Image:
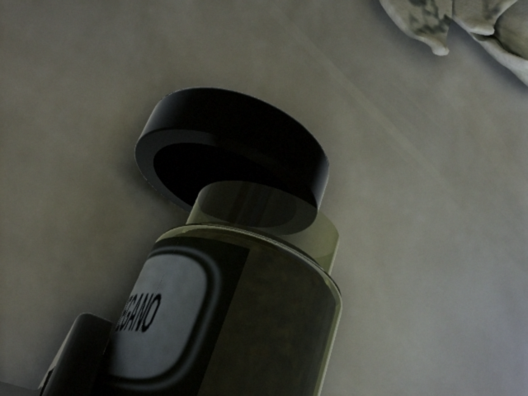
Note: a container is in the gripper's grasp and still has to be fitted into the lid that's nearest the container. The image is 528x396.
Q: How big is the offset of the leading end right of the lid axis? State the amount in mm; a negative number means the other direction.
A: 12.2
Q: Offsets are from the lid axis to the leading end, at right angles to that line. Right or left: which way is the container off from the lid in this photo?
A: It's off to the right.
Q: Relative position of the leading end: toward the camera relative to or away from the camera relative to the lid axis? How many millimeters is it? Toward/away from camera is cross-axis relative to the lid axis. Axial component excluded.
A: Away, 2.5 mm
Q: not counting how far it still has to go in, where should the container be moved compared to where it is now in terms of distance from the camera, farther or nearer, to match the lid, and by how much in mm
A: nearer, 2.5 mm
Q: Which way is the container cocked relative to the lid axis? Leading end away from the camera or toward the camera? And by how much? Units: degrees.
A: Away, 1°
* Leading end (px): (267, 222)
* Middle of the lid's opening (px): (224, 189)
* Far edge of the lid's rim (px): (216, 218)
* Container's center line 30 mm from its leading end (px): (223, 345)
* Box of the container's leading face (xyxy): [197, 180, 339, 258]
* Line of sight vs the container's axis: 65°
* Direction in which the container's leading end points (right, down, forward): [0.31, -0.83, 0.46]
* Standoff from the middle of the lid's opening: 3.0 mm
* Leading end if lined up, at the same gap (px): (219, 200)
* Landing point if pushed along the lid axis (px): (271, 211)
